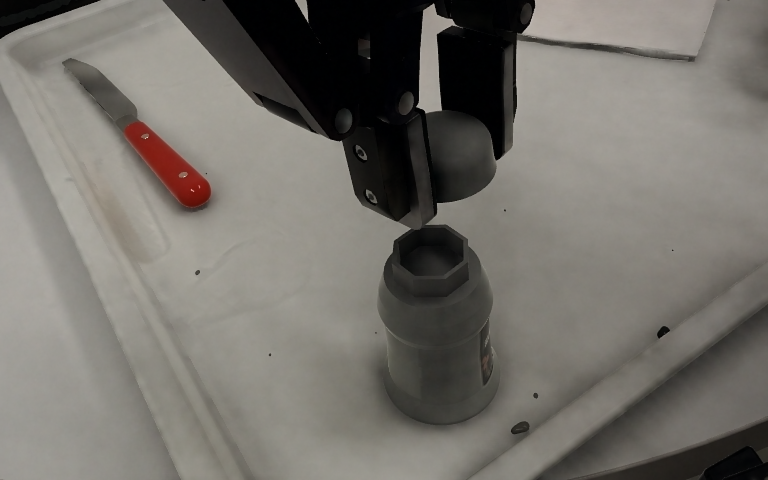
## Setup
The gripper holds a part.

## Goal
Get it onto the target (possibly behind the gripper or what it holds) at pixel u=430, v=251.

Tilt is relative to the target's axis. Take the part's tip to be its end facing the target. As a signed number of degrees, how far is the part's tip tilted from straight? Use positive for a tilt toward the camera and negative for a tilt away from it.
+2°

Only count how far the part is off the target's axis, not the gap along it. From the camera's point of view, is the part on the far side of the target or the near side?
The far side

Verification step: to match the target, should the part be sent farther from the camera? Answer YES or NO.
NO

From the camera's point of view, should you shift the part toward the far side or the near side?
The near side

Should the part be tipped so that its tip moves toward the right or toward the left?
Its tip should move toward the left.

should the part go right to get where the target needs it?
no
